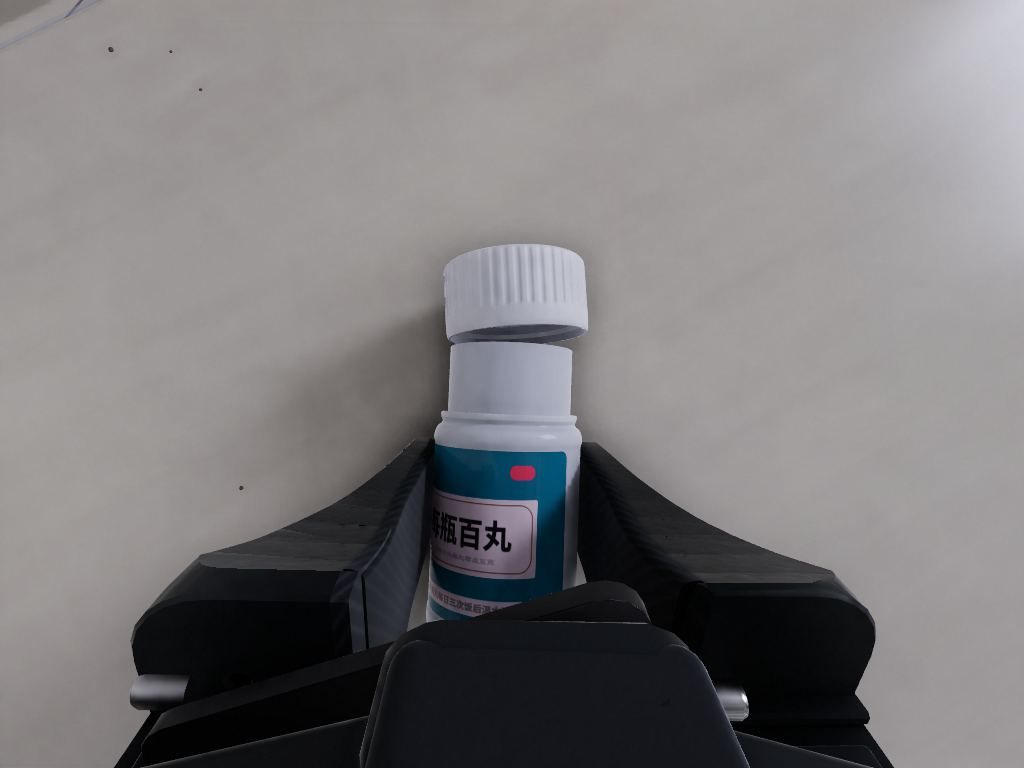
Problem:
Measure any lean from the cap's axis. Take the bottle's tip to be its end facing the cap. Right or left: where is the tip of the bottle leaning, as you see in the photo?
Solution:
right
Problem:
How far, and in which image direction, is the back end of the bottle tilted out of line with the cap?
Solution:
5° to the left
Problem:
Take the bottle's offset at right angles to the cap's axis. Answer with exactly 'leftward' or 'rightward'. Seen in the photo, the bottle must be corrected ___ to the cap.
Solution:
rightward
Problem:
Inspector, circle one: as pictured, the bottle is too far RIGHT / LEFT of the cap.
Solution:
Left
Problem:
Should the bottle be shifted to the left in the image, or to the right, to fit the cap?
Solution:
It should be shifted to the right.
